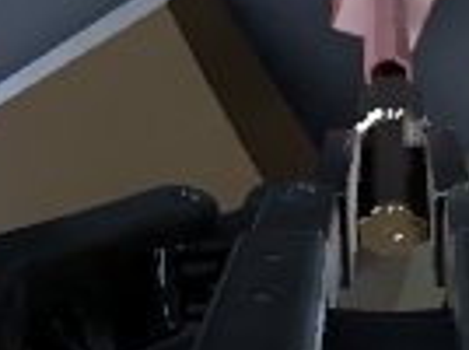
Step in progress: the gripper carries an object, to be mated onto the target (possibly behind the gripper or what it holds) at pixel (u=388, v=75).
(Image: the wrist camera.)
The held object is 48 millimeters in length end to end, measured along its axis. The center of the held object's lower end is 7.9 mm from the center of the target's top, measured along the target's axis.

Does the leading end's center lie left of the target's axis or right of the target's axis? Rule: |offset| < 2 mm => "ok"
ok
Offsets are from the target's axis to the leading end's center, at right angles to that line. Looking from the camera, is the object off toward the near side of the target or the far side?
Far side
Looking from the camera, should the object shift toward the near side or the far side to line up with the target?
Near side
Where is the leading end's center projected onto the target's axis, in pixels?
[388, 91]
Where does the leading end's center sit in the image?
[391, 100]
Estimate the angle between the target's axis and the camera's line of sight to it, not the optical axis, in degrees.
32°
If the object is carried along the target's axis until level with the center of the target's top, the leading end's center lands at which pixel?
[390, 84]
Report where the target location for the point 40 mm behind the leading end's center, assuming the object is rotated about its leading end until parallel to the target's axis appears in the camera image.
[393, 205]
